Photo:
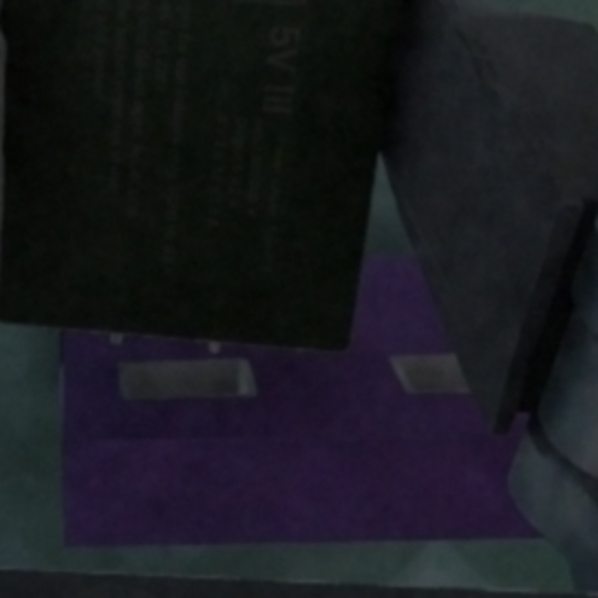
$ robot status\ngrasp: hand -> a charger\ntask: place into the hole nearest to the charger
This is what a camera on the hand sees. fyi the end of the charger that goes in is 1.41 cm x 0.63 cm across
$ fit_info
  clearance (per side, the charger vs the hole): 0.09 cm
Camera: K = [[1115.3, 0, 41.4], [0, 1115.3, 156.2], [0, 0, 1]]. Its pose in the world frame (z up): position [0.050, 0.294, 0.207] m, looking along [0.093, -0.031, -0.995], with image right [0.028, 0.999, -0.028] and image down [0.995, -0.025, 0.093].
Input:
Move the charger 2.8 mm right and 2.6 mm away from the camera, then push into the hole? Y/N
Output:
No. Tilt the charger's tail end 3° left, pivoting on its leading end. Twist it 7° counterclockwise, as seen from its tail end. Then make that move, and slide it straight in.
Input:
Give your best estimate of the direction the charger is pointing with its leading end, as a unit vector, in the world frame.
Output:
[0.96, -0.06, -0.29]
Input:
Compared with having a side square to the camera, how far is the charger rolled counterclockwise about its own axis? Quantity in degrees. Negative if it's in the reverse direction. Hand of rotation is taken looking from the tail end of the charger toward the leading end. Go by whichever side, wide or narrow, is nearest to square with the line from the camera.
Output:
1
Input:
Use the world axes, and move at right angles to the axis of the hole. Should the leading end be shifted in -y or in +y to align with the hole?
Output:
+y
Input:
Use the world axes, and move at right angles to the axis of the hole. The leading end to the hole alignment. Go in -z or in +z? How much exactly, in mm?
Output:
-z, 2.2 mm
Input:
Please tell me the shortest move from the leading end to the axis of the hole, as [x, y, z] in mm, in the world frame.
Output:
[-0.7, 3.0, -2.2]
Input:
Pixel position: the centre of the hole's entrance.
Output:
(185, 378)
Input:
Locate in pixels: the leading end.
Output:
(165, 338)
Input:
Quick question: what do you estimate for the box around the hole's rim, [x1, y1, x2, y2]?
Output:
[125, 360, 249, 396]
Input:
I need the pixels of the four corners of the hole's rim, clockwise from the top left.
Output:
(125, 363), (240, 360), (249, 394), (129, 396)
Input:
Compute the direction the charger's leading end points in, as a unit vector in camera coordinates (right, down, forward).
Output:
[-0.02, 0.93, 0.38]
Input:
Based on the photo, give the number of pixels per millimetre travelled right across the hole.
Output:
7.4
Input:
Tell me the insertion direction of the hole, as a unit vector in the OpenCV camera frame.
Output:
[0.03, 0.93, 0.37]
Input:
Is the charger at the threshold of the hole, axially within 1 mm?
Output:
No
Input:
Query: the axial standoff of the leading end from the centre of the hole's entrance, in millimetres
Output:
7.8 mm
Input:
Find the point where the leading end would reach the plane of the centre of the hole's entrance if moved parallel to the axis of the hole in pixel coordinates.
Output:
(165, 388)
